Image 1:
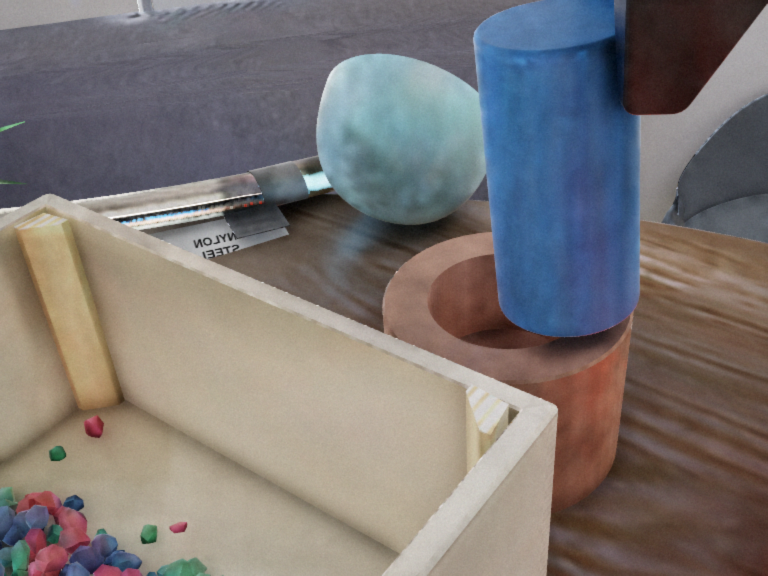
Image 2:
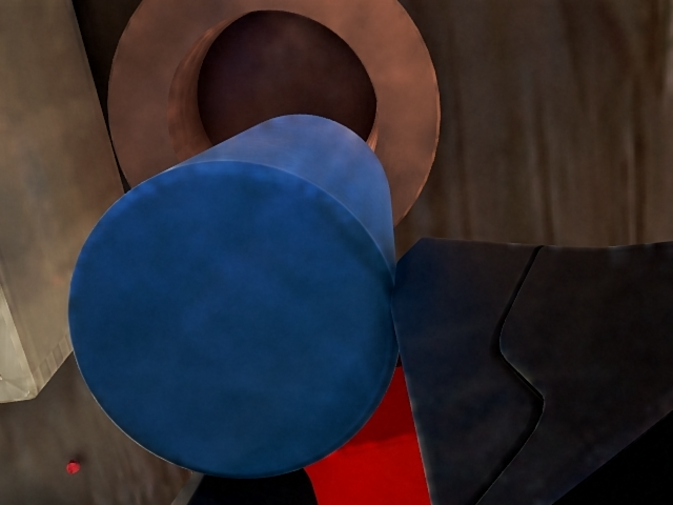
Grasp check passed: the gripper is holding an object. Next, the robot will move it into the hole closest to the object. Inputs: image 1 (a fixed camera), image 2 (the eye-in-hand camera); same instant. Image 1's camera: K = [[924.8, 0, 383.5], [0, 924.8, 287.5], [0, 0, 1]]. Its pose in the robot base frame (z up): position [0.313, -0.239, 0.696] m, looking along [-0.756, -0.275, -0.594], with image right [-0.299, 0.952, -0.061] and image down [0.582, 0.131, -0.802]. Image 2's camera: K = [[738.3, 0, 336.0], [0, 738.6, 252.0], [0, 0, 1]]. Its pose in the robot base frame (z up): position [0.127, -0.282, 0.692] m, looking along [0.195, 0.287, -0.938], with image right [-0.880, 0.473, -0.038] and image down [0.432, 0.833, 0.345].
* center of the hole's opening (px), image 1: (505, 298)
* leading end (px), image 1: (568, 297)
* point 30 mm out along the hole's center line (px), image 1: (508, 180)
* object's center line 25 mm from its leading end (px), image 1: (562, 194)
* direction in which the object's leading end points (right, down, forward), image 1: [0.15, 0.83, 0.54]
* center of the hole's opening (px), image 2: (272, 121)
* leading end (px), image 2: (301, 204)
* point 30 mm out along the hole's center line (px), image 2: (244, 164)
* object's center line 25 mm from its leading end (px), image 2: (281, 238)
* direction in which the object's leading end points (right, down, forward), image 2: [0.06, -0.24, 0.97]
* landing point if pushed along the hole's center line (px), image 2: (303, 197)
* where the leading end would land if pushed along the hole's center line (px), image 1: (567, 311)
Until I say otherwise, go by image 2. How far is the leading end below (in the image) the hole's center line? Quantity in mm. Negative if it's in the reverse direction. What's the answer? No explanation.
13
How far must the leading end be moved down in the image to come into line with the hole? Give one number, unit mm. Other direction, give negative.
-13
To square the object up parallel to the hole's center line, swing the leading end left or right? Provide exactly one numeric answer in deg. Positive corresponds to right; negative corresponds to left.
-1
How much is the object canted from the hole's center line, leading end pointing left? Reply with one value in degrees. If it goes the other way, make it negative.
-1
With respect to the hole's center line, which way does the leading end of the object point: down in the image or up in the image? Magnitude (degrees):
6° down
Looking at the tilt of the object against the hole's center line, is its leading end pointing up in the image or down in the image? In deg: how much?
6° down
